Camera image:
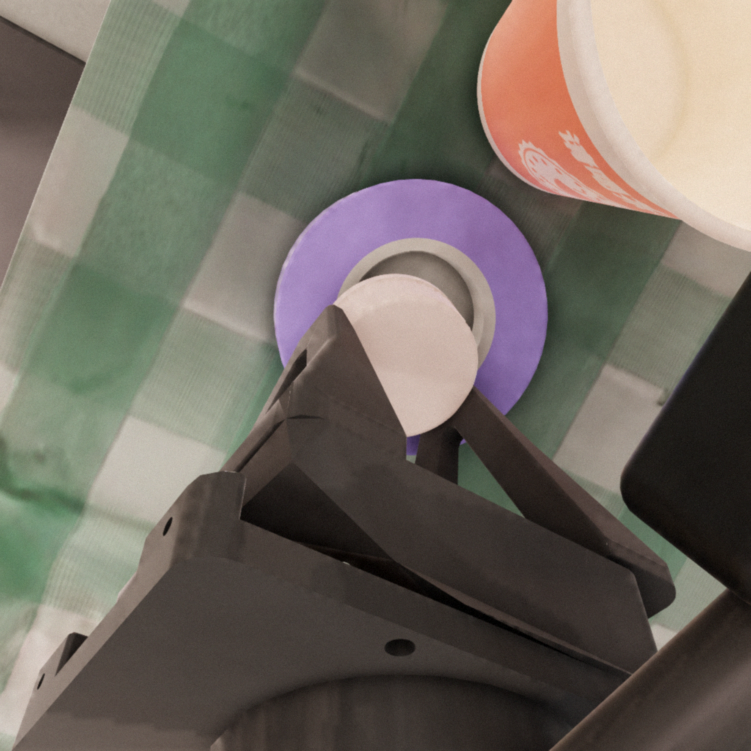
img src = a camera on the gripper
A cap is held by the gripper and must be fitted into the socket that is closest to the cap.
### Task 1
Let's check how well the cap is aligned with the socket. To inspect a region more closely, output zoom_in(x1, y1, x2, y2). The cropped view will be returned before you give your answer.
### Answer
zoom_in(150, 170, 540, 560)
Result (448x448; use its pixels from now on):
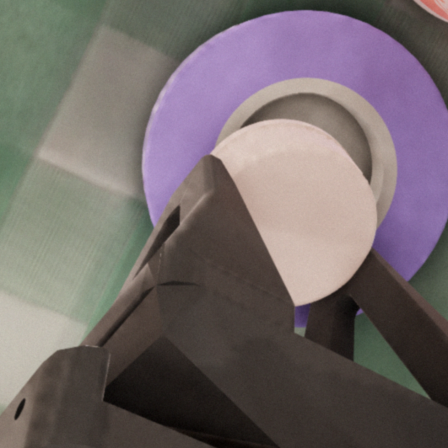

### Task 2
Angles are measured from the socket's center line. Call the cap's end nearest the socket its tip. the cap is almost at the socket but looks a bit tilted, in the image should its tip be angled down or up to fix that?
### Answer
its tip should be angled down.

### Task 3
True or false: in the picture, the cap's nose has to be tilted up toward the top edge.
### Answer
False

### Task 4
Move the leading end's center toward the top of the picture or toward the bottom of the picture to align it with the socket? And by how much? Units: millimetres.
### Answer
4.1 mm up

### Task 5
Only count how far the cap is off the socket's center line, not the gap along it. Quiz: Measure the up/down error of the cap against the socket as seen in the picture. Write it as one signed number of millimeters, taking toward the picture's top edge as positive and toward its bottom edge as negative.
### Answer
-4.1 mm

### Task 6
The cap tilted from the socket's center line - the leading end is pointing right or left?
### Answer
left

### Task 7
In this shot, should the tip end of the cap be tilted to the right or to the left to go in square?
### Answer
It should be tilted to the right.
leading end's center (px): (276, 201)
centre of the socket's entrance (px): (305, 174)
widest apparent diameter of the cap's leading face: 170 px
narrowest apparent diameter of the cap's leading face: 154 px
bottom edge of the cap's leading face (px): (271, 278)
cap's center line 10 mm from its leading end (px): (286, 218)
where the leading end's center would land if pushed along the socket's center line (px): (264, 192)
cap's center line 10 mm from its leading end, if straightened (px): (284, 208)
